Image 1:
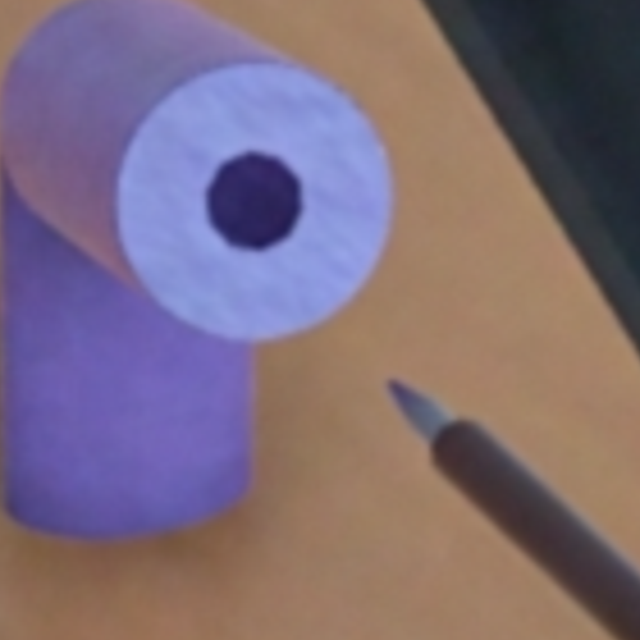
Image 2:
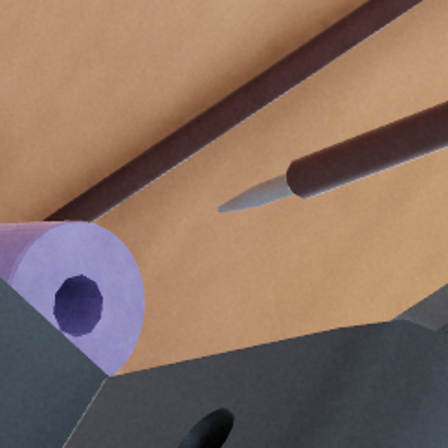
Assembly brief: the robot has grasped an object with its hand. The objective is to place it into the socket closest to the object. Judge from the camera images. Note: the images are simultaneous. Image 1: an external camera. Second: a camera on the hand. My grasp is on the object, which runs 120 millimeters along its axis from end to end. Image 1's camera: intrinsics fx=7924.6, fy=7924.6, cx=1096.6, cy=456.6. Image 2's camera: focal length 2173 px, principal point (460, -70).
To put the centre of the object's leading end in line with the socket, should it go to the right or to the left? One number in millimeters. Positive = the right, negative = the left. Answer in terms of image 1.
-4.4

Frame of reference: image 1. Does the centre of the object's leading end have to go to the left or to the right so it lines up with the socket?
Left

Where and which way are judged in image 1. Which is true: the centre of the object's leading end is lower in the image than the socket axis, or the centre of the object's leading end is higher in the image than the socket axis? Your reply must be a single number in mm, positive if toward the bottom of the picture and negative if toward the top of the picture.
8.7

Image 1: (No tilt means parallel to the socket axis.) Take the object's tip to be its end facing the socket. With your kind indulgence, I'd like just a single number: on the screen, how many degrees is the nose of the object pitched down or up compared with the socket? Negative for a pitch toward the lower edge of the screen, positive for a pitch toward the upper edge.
+11°

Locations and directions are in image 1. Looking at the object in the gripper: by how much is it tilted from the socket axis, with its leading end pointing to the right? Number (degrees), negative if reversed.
-8

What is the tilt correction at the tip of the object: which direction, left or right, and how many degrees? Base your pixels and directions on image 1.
Right, 8°
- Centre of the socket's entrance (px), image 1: (254, 201)
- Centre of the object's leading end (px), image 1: (389, 382)
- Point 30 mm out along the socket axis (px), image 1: (358, 269)
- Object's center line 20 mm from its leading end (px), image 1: (510, 496)
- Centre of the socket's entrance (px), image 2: (78, 305)
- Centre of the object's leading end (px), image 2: (217, 211)
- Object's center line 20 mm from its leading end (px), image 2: (362, 156)
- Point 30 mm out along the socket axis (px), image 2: (276, 306)
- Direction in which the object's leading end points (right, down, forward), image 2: [-0.73, 0.33, 0.59]
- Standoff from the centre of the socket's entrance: 17.6 mm
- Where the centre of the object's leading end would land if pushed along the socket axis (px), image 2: (106, 215)
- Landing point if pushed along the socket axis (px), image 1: (327, 339)
